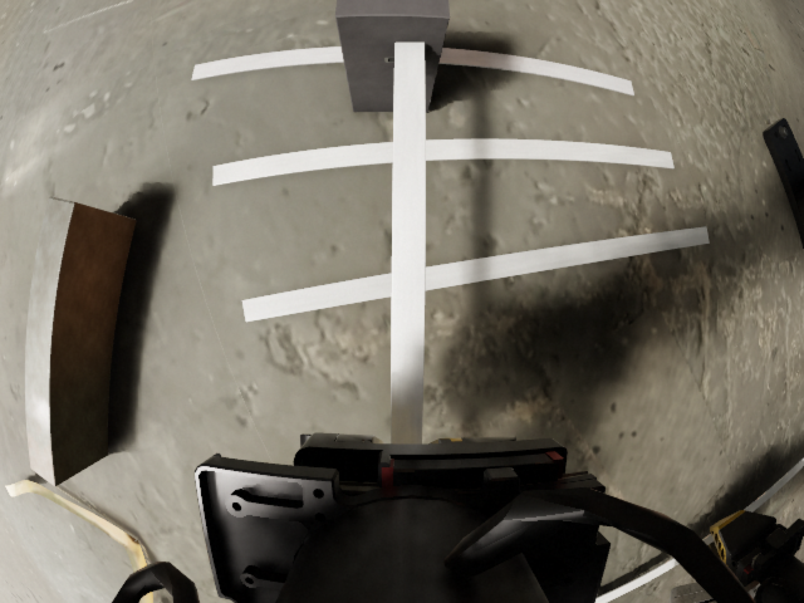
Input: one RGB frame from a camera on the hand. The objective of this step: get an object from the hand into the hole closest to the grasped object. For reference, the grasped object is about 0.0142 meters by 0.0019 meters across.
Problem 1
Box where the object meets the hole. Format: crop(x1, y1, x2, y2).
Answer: crop(350, 10, 480, 140)
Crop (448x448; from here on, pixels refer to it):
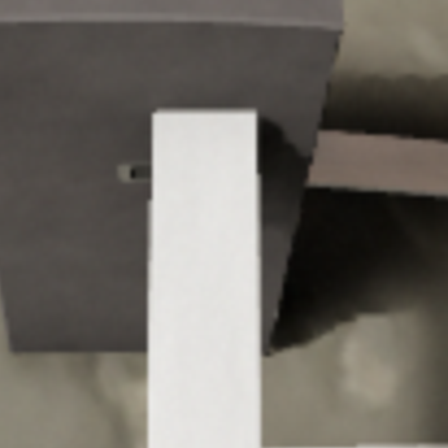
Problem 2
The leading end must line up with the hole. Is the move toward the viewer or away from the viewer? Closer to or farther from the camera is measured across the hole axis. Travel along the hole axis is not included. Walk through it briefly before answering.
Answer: Leading end at (205, 115), hole at (186, 173)
Gap along the axis ≈ 0.6 mm
Pushed straight in, it lands at (205, 112)
Its miss has a component of 61.3 px toward the viewer
Scale that way ≈ 3.9 px/mm
Offset = 61.3 / 3.9 = 15.7 mm
Final answer: Away
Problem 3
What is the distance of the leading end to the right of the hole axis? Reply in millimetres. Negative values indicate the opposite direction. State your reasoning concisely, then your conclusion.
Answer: Leading end at (205, 115), hole at (186, 173)
Gap along the axis ≈ 0.6 mm
Pushed straight in, it lands at (205, 112)
Its miss has a component of 19.5 px to the right
Scale that way ≈ 7.03 px/mm
Offset = 19.5 / 7.03 = 2.8 mm
Final answer: +2.8
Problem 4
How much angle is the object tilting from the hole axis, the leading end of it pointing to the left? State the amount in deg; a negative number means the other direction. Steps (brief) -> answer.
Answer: Leading end at (205, 115)
30 mm back along its center line: (204, 296)
If it were straight, that would be at (207, 290)
The difference has a component of 2.1 px to the left
At about 7.74 px/mm, that's 2.1 / 7.74 = 0.3 mm
Its rear end leans asin(0.3 / 30) = 1° that way, so its leading end points to the right
Final answer: -1
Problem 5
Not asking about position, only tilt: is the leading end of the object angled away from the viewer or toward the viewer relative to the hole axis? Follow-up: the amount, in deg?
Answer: Toward, 3 deg
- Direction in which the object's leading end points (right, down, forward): [0.01, -1.00, -0.08]
